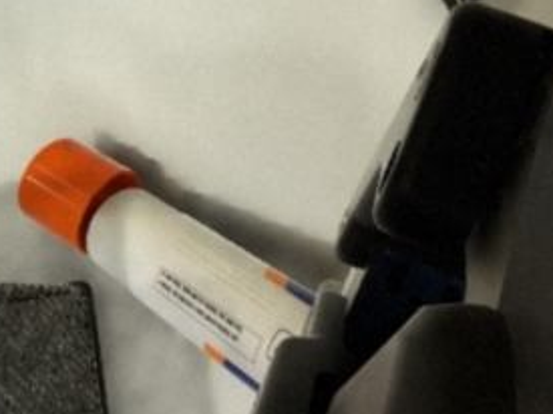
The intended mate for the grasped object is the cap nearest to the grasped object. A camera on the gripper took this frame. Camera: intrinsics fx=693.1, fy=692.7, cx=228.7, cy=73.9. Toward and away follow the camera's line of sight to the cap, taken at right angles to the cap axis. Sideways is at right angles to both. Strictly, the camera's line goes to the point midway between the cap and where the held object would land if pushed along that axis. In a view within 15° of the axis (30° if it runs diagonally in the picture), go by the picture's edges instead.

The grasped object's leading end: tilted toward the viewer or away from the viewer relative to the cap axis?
away
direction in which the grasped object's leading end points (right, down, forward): [-0.69, -0.26, 0.68]
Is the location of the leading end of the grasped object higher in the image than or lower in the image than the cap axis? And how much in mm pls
lower, 2 mm
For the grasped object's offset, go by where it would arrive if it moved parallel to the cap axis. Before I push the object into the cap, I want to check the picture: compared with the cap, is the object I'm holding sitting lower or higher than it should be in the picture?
lower
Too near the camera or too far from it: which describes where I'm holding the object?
Too far from it.
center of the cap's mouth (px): (110, 212)
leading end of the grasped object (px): (123, 228)
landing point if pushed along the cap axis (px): (110, 220)
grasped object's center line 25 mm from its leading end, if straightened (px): (191, 269)
